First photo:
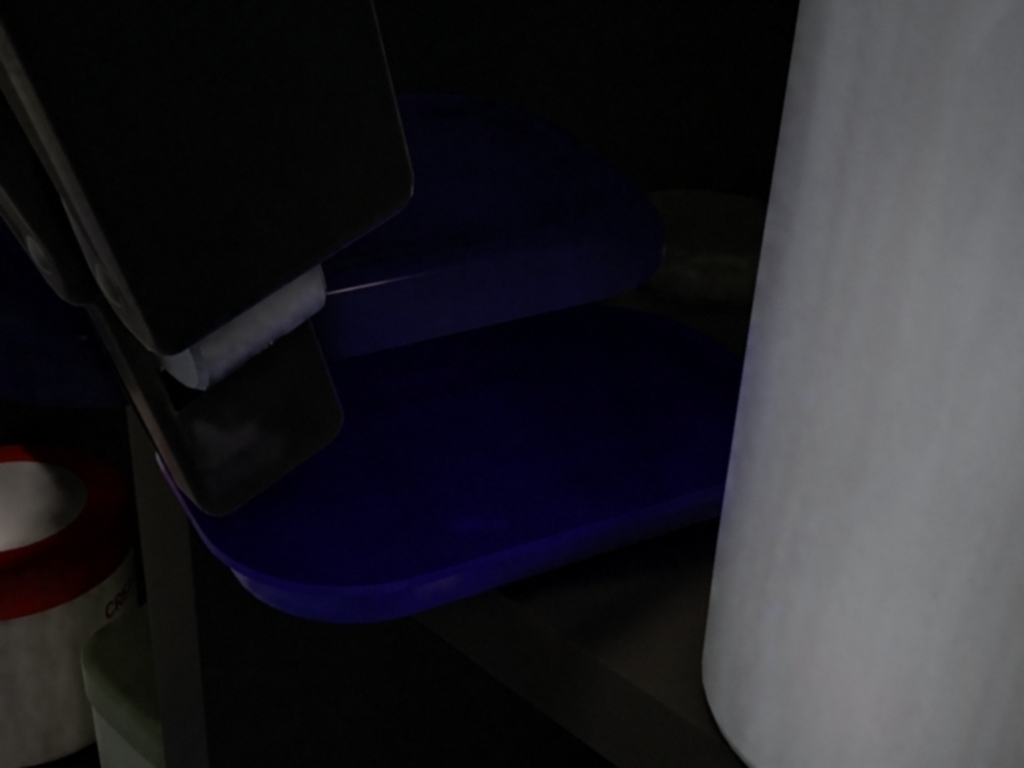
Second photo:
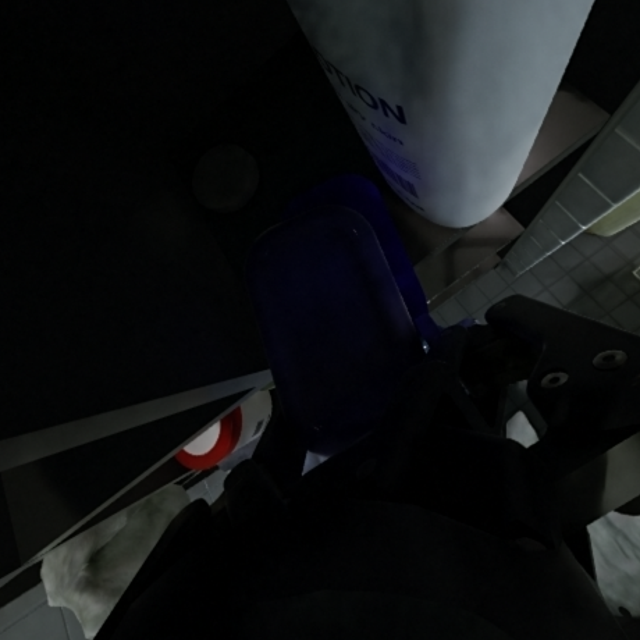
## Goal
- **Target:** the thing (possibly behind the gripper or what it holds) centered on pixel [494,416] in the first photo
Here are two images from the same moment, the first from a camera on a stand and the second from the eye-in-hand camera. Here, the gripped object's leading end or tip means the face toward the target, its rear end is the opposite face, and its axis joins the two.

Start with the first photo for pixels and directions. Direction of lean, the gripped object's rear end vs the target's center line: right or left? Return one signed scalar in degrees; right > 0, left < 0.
1
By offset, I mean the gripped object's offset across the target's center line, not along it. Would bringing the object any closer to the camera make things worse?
Yes
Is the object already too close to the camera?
Yes
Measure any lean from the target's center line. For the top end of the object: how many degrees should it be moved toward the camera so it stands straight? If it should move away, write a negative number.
-6°
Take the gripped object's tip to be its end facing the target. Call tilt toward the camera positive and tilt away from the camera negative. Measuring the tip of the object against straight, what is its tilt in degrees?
-6°
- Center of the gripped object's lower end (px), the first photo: x=304, y=233
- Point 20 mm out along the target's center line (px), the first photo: x=499, y=312
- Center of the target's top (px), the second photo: x=346, y=265
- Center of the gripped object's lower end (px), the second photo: x=331, y=322
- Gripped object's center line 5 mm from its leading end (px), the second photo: x=328, y=322
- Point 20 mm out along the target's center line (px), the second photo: x=335, y=260
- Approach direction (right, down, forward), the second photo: [0.32, 0.19, 0.93]
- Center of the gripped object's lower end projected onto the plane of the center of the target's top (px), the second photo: x=353, y=321
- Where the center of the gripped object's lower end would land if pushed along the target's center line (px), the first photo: x=310, y=434
